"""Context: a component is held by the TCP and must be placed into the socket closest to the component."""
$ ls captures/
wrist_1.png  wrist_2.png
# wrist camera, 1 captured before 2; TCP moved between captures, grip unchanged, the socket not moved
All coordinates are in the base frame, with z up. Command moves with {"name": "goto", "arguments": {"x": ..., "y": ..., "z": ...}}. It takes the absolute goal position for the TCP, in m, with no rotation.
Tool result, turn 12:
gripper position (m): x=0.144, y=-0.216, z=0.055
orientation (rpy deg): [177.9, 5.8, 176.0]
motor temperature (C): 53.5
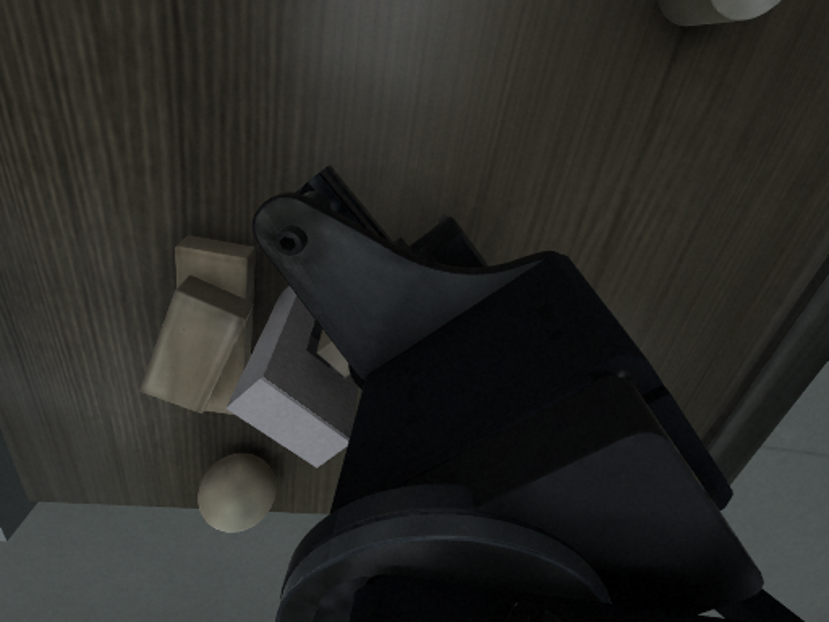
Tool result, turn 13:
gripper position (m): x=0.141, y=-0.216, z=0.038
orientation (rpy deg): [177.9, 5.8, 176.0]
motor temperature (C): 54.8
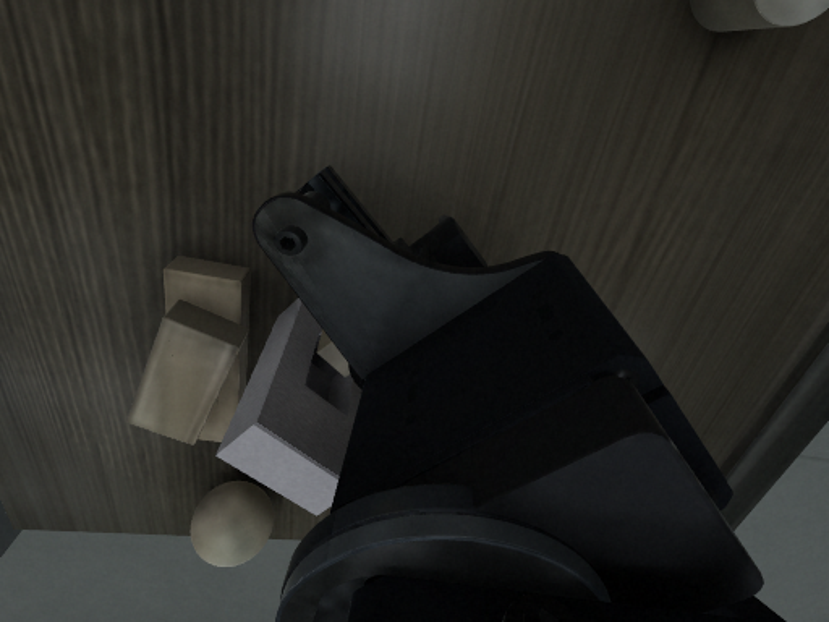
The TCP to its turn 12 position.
{"name": "goto", "arguments": {"x": 0.144, "y": -0.216, "z": 0.055}}
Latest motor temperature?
54.8 C
